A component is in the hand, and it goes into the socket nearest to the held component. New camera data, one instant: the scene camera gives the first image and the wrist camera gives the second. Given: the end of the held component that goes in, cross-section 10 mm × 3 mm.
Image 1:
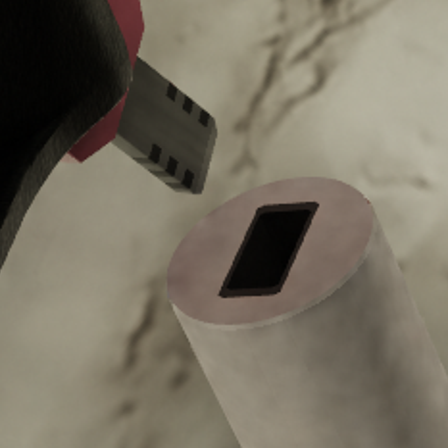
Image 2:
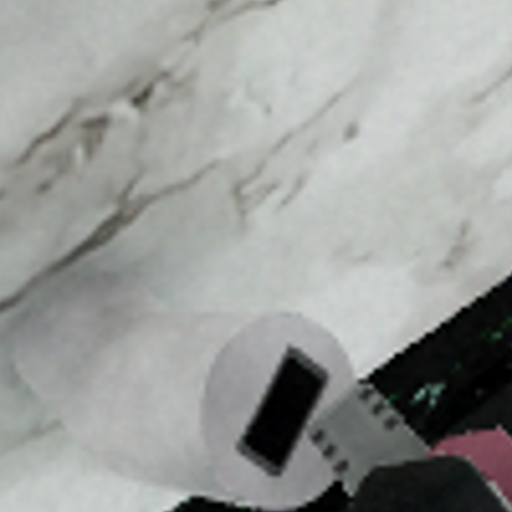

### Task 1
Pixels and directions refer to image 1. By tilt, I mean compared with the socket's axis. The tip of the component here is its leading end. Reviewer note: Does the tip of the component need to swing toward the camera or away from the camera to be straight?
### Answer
The tip needs to swing 22° toward the camera.
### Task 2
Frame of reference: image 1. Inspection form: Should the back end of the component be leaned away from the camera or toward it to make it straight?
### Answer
The back end should be leaned 22° away from the camera.
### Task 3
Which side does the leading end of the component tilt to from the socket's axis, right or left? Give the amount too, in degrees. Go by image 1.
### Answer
right, 16°
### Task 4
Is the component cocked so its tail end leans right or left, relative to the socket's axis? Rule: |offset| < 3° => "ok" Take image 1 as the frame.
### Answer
left
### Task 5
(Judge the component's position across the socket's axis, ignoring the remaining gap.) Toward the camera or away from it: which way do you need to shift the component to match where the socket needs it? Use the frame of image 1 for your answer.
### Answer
Toward
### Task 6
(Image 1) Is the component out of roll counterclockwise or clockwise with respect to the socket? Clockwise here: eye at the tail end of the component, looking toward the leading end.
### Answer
clockwise
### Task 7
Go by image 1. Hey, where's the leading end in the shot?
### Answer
[206, 163]
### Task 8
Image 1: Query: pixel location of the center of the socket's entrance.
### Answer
[268, 249]
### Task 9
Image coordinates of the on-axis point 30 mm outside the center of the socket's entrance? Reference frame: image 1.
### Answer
[181, 61]
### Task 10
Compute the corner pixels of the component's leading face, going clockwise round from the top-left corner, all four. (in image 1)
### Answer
[208, 128], [222, 129], [204, 198], [190, 197]
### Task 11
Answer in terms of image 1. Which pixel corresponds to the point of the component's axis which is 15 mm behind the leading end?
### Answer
[145, 115]
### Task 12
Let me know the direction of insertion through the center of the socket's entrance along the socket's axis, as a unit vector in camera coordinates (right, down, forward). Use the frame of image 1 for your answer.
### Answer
[0.35, 0.75, 0.56]
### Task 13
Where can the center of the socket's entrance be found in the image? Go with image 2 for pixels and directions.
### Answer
[284, 411]
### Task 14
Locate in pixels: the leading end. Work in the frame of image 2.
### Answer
[334, 405]
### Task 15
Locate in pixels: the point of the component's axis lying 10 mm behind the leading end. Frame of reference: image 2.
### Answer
[363, 440]
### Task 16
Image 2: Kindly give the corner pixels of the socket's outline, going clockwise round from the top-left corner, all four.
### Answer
[289, 354], [323, 381], [279, 469], [242, 443]
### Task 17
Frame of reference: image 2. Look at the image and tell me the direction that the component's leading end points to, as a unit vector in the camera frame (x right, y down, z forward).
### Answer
[-0.33, -0.35, 0.88]
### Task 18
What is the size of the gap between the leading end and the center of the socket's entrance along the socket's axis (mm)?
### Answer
14.2 mm
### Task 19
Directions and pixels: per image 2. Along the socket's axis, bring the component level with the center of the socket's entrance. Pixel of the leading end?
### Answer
[269, 399]
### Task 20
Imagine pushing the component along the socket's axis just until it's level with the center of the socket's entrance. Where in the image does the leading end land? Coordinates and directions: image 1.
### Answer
[247, 250]
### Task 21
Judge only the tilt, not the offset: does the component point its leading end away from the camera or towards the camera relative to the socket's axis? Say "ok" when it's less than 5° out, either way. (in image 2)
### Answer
away
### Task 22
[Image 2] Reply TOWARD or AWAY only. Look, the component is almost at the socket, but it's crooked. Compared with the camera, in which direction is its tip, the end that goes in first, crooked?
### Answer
AWAY
